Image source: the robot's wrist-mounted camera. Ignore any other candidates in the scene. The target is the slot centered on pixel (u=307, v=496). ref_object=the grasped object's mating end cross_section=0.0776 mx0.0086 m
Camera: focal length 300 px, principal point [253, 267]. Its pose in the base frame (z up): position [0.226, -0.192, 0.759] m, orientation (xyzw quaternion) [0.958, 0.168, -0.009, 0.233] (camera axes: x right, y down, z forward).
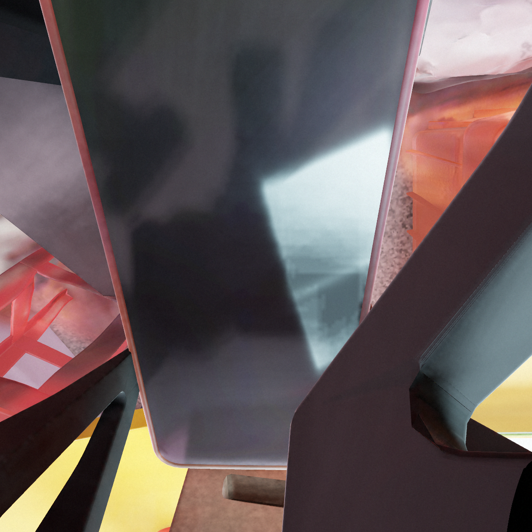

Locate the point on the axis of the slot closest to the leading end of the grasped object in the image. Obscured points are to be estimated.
[311, 462]
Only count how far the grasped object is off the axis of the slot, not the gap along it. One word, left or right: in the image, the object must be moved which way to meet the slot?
right
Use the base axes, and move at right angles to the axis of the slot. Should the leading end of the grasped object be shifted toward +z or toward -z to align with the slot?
-z
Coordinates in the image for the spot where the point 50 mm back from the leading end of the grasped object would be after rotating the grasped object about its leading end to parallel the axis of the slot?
[244, 376]
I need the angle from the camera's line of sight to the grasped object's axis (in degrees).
31 degrees
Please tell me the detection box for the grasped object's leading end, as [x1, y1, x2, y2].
[172, 452, 322, 471]
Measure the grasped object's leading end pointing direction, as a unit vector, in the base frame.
[0.33, -0.94, 0.01]
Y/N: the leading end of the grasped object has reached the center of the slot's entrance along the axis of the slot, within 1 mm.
no
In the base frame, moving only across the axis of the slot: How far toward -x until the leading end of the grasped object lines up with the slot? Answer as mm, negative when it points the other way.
-26.1
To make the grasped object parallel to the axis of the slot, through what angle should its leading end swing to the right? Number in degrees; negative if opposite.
0
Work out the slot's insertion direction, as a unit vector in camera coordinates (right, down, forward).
[0.01, 0.90, 0.44]
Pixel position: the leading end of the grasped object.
[247, 461]
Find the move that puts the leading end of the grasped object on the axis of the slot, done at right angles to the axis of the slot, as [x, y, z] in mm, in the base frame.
[26.1, 9.1, -2.1]
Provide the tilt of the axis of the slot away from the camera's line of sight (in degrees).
27 degrees
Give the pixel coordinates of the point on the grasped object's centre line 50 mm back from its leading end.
[244, 375]
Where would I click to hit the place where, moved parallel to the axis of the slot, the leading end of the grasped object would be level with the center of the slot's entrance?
[248, 495]
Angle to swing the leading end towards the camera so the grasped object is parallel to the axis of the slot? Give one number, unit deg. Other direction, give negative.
-1
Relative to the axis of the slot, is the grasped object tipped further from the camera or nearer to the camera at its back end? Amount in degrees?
further, 1 degree
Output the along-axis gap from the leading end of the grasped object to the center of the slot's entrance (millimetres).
26.1 mm
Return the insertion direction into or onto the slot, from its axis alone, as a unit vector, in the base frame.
[0.33, -0.94, 0.00]
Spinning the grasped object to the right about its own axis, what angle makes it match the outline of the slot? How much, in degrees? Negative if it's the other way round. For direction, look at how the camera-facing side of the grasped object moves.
-6
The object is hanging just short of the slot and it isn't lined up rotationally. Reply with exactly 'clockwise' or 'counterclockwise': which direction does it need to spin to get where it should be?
clockwise
